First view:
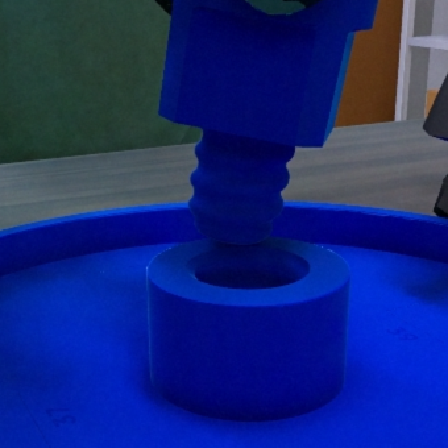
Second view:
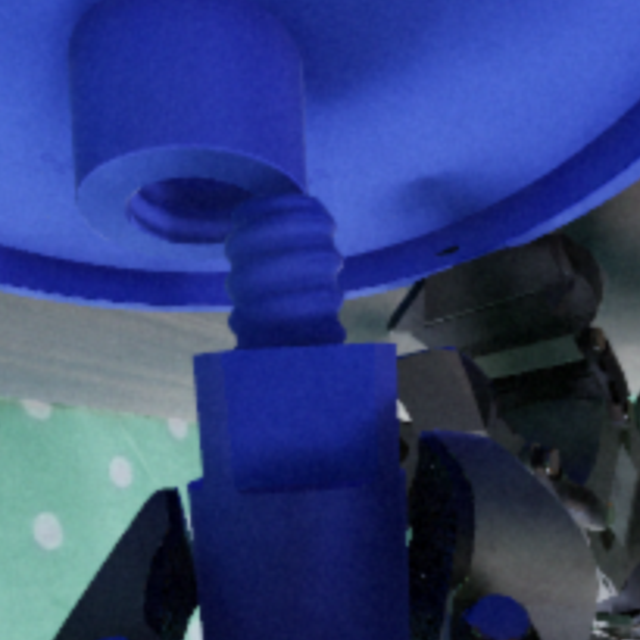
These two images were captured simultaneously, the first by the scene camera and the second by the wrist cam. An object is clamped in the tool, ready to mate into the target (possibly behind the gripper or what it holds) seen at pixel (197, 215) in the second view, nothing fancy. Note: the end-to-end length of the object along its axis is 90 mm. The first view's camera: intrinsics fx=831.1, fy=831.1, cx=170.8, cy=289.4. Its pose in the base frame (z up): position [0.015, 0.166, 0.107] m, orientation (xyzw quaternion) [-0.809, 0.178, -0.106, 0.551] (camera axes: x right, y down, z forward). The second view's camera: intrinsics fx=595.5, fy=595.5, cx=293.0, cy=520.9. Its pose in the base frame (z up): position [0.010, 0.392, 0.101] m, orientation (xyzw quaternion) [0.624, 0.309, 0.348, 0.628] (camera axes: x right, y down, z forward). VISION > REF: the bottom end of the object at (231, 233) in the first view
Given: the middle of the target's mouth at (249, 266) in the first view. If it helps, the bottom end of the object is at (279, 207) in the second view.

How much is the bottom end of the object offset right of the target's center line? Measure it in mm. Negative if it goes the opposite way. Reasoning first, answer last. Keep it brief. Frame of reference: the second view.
Leading end at (279, 207), target at (197, 215)
Gap along the axis ≈ 2.1 mm
Pushed straight in, it lands at (278, 196)
Its miss has a component of 82.7 px right
Scale that way ≈ 5.34 px/mm
Offset = 82.7 / 5.34 = 15.5 mm
Answer: +15.5
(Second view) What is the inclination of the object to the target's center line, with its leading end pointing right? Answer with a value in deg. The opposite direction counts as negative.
-2
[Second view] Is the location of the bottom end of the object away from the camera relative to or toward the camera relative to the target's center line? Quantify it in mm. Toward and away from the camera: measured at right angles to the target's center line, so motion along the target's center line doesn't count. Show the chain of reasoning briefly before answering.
The second view: leading end at (279, 207), target at (197, 215)
The first view: leading end at (231, 233), target at (249, 266)
Let g be the gap along the axis, d the offset away from the second view's camera, and s the offset to the right in the second view
s ≈ 15.5 mm
In the second view it looks -1.5 mm out along the axis: 0.9 g + 0.43 d - 0.03 s = -1.5
In the first view it looks -4.3 mm across the axis (right is positive): 0.99 d + 0.16 s = -4.3
Solving: g = 2.1 mm, d = -6.8 mm
Answer: 6.8 mm toward
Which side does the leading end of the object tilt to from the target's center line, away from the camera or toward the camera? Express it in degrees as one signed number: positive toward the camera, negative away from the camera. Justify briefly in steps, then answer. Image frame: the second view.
If it were straight, the object would be seen about 64° from end-on
It's seen about 74° from end-on
Its rear end leans 74 - 64 = 10° away from the camera, so its leading end points toward the camera
Answer: +10
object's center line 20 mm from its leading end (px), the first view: (246, 148)
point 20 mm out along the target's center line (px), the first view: (250, 174)
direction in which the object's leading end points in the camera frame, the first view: [-0.14, 0.91, 0.38]
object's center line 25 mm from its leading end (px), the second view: (288, 349)
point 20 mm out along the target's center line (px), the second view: (202, 320)
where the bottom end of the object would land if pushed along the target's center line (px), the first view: (231, 241)
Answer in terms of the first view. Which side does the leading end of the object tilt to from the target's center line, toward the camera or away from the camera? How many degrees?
0 degrees
